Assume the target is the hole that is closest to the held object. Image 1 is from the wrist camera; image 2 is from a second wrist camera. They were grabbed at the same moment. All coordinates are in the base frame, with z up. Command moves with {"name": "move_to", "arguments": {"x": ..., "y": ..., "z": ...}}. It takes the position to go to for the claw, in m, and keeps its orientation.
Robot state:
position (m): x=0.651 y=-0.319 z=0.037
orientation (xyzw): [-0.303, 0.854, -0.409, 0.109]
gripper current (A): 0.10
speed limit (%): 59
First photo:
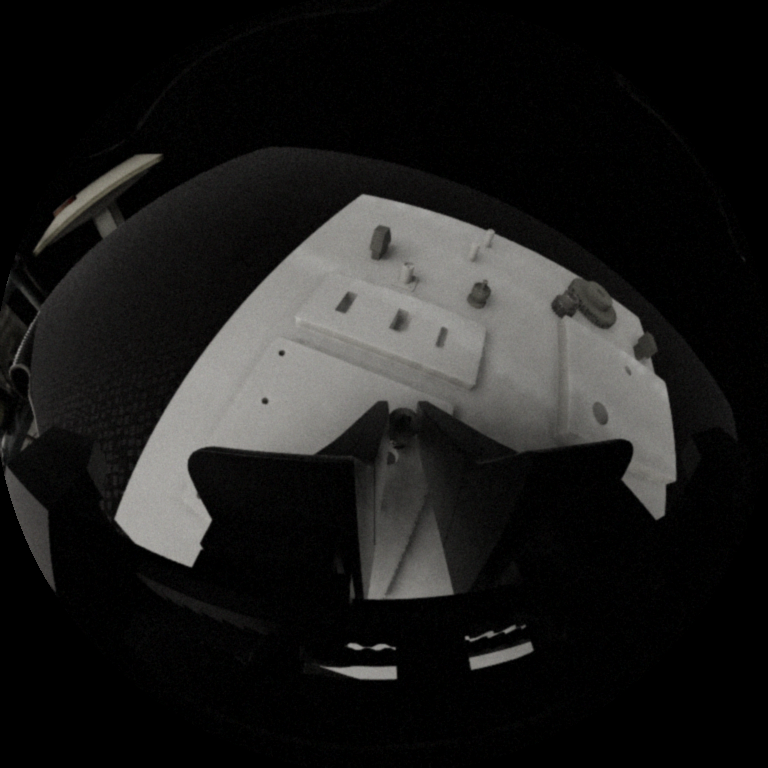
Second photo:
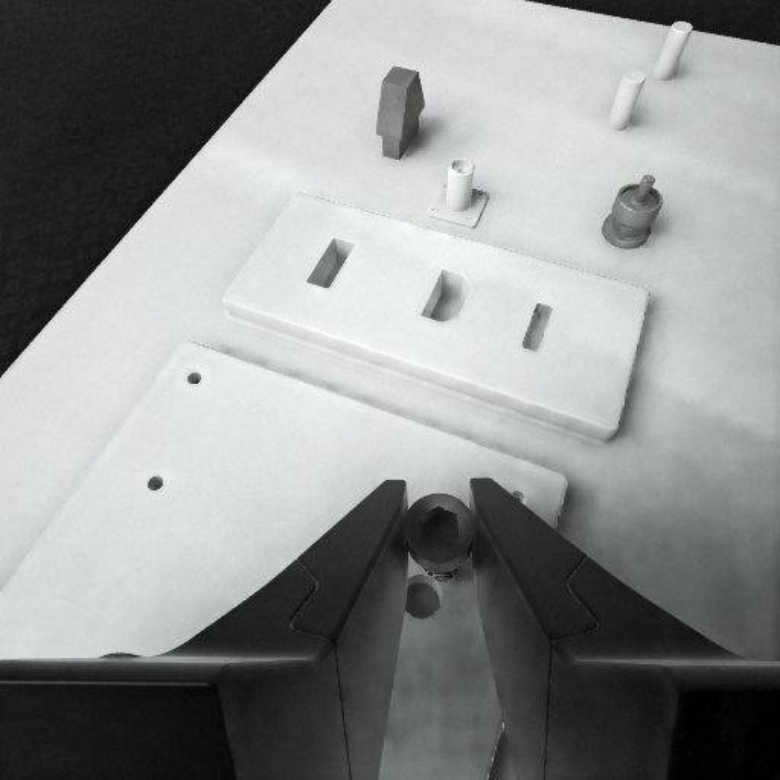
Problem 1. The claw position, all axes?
x=0.651 y=-0.319 z=0.037

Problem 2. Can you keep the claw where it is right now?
{"name": "move_to", "arguments": {"x": 0.651, "y": -0.319, "z": 0.037}}
